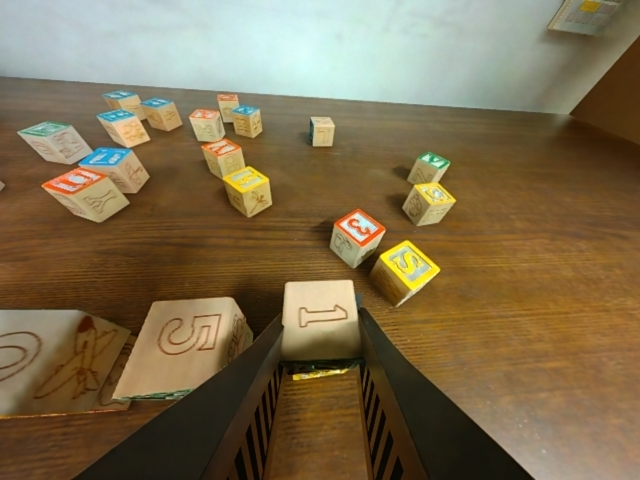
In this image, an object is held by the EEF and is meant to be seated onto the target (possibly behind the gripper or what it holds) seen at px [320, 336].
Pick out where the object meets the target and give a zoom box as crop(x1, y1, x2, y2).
crop(250, 260, 380, 390)
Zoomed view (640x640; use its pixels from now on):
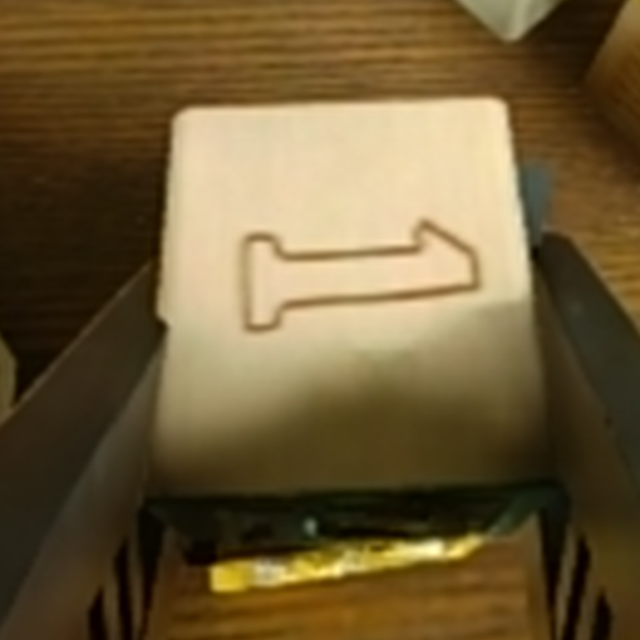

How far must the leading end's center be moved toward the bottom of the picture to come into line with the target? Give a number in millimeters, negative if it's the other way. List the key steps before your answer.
Leading end at [348, 369], target at [347, 375]
Gap along the axis ≈ 3.3 mm
Pushed straight on, it lands at [346, 377]
Its miss has a component of 1.8 px toward the bottom of the picture
Scale that way ≈ 10.36 px/mm
Offset = 1.8 / 10.36 = 0.2 mm
So: -0.2

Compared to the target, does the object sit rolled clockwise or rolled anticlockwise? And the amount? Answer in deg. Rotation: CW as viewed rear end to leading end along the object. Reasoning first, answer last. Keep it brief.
Across its leading end, its midline runs from [205, 375] to [492, 363]
Matched to the target, that would run from [204, 390] to [489, 348]
So it's rolled about 6° clockwise
So: 6° clockwise

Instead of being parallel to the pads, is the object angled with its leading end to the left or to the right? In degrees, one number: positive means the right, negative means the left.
0

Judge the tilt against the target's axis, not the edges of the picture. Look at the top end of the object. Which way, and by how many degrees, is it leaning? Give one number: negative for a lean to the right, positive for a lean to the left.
+6°

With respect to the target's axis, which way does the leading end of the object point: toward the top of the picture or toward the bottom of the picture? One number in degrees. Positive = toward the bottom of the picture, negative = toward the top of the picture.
0

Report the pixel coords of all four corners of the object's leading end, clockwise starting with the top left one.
[212, 229], [475, 219], [513, 538], [195, 551]

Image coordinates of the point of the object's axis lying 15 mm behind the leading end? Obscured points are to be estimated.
[347, 327]

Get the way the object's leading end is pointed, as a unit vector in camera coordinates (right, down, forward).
[0.01, 0.63, 0.78]

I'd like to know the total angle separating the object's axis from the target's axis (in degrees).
6
